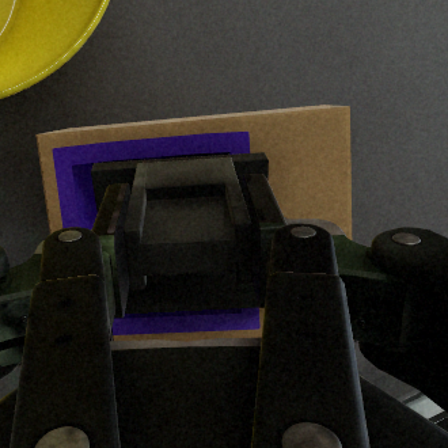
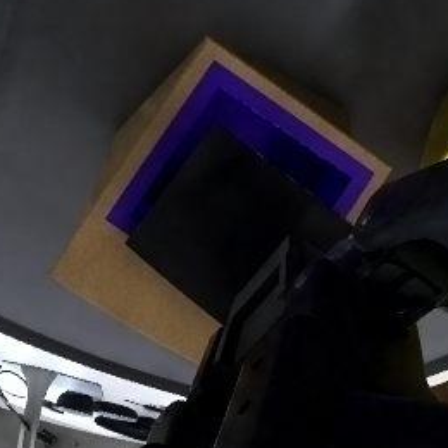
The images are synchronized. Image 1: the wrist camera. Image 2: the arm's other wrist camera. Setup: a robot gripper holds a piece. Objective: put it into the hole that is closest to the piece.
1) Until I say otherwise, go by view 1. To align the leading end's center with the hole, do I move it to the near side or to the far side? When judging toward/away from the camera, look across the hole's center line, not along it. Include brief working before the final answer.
View 1: leading end at [183, 237], hole at [158, 239]
View 2: leading end at [235, 236], hole at [243, 199]
Let g be the gap along the axis, d the offset away from view 1's camera, and s the offset to the right in view 1
s ≈ 8.9 mm
In view 1 it looks -4.4 mm out along the axis: 0.28 g + 0.96 d - 0.08 s = -4.4
In view 2 it looks 11.5 mm out along the axis: 0.28 g - 0.94 d + 0.2 s = 11.5
Solving: g = 11.0 mm, d = -7.1 mm
Answer: Far side

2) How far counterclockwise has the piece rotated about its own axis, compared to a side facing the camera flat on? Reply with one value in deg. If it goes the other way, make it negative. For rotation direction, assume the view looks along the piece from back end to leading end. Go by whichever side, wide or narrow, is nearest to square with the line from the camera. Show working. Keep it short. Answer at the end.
Across its leading end, its midline runs from [104, 241] to [264, 232]
Square to the camera, that would run from [104, 239] to [264, 234]
So it's rolled about 2° counterclockwise
Answer: 2

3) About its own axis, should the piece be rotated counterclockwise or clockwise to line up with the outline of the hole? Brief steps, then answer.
Across its leading end, its midline runs from [104, 241] to [264, 232]
Matched to the hole, that would run from [104, 244] to [264, 230]
So it's rolled about 2° clockwise
Answer: Counterclockwise

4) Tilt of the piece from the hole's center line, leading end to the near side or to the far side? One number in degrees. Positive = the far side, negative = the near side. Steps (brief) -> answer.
Leading end at [183, 237]
50 mm back along its center line: [186, 319]
If it were straight, that would be at [172, 285]
The difference has a component of 30.0 px to the far side
At about 3.44 px/mm, that's 30.0 / 3.44 = 8.7 mm
Its back end leans asin(8.7 / 50) = 10° that way, so its leading end points to the near side
Answer: -10

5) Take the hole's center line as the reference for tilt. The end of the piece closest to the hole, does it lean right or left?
It leans left.

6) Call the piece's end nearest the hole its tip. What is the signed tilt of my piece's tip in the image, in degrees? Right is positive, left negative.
-8°

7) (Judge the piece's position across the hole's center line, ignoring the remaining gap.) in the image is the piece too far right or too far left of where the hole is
too far right

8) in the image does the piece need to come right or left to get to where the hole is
left
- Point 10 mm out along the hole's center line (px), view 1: [155, 246]
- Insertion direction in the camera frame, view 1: [0.10, -0.22, 0.97]
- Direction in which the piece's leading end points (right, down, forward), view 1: [0.02, -0.42, 0.91]
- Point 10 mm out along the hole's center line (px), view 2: [246, 206]
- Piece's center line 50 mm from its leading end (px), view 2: [211, 286]
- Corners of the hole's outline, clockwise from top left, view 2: [219, 85], [353, 178], [263, 299], [129, 216]
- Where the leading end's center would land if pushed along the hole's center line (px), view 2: [233, 226]
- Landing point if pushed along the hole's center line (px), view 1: [185, 230]

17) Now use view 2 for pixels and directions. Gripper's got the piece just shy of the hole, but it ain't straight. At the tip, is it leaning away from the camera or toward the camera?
Away
